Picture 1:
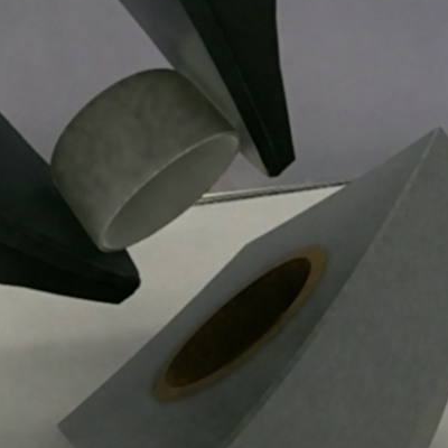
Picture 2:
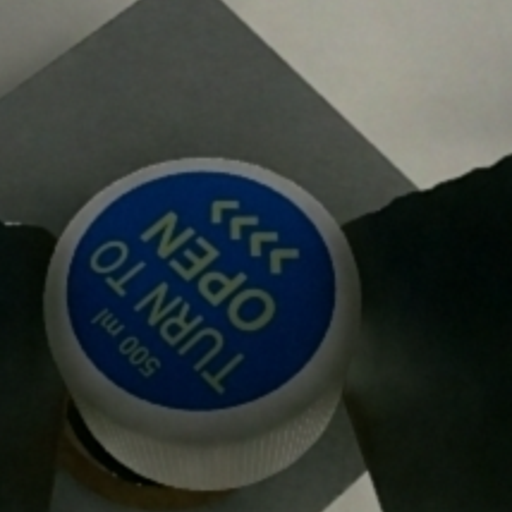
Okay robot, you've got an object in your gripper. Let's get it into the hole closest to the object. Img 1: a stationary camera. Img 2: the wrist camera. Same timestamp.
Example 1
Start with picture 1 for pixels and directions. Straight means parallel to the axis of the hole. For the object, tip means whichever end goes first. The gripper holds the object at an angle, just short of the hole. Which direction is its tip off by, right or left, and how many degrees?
Left, 2 degrees
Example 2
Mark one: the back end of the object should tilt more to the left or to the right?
left
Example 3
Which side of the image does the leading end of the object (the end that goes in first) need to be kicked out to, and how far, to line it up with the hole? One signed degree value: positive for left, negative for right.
-2°
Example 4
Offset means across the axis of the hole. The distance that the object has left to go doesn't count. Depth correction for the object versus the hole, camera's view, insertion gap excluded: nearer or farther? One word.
farther
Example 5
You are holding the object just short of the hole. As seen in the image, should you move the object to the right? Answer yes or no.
No
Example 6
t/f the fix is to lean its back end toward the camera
true
